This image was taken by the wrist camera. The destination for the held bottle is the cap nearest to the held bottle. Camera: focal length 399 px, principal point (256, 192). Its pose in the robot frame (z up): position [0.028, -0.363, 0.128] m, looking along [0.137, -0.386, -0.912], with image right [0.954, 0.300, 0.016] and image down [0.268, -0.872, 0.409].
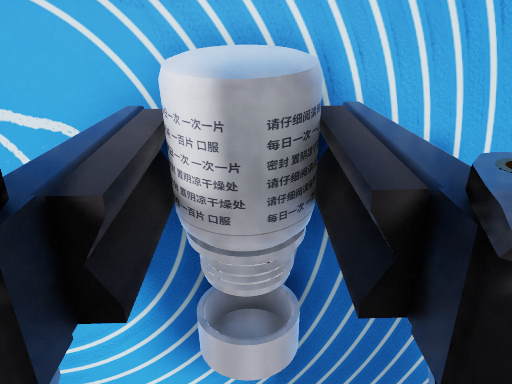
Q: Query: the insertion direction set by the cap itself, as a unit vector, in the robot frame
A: [0.31, -0.95, 0.00]

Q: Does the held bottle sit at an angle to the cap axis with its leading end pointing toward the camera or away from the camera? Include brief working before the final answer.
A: If it were straight, the held bottle would be seen about 55° from end-on
It's seen about 50° from end-on
Its back end leans 55 - 50 = 5° toward the camera, so its leading end points away from the camera
=> away

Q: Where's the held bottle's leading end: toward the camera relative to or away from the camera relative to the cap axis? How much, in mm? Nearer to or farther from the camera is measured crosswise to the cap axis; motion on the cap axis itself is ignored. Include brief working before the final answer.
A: Leading end at (247, 266), cap at (248, 305)
Gap along the axis ≈ 15.8 mm
Pushed straight in, it lands at (248, 309)
Its miss has a component of 4.1 px toward the camera
Scale that way ≈ 2.18 px/mm
Offset = 4.1 / 2.18 = 1.9 mm
=> toward, 1.9 mm

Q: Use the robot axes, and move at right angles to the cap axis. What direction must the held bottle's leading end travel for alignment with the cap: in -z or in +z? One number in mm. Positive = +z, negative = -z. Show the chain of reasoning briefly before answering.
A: Move right ≈ -0.1 mm, along [0.95, 0.31, -0.02]
Move away from the camera ≈ 1.9 mm, along [-0.02, -0.01, -1.00]
z: -0.1 × -0.02 + 1.9 × -1.0 = -1.9 mm
=> -1.9

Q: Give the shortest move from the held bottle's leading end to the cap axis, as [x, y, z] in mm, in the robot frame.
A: [-0.2, -0.1, -1.9]

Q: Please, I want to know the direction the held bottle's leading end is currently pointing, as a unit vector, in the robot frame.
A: [0.32, -0.94, -0.09]
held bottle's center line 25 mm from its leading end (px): (245, 191)
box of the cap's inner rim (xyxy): [203, 278, 292, 338]
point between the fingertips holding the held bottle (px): (244, 147)
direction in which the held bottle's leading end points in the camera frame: [0.02, 0.87, 0.49]
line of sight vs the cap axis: 50°
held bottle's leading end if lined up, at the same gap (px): (246, 262)
